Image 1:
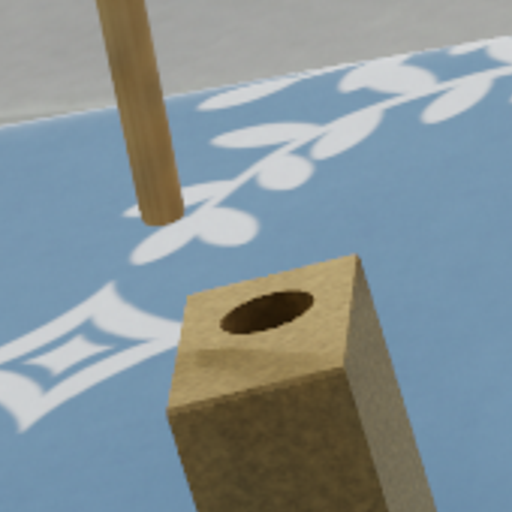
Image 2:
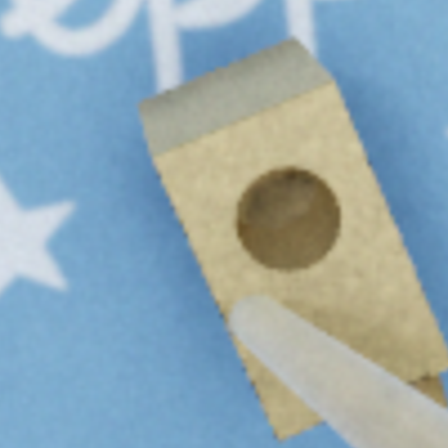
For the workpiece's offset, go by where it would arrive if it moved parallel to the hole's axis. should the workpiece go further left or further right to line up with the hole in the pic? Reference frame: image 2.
further right

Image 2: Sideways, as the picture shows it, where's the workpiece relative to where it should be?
Too far left

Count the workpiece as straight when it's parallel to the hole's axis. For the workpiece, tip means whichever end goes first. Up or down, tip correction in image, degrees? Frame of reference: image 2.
Up 6°

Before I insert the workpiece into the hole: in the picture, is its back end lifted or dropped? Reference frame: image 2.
Lifted

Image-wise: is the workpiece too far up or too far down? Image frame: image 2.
Too far down

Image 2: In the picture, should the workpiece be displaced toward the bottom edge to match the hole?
No

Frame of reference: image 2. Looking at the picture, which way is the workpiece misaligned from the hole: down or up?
Down

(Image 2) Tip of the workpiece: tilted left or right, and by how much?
Left by 3°

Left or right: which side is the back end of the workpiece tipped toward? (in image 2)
Right
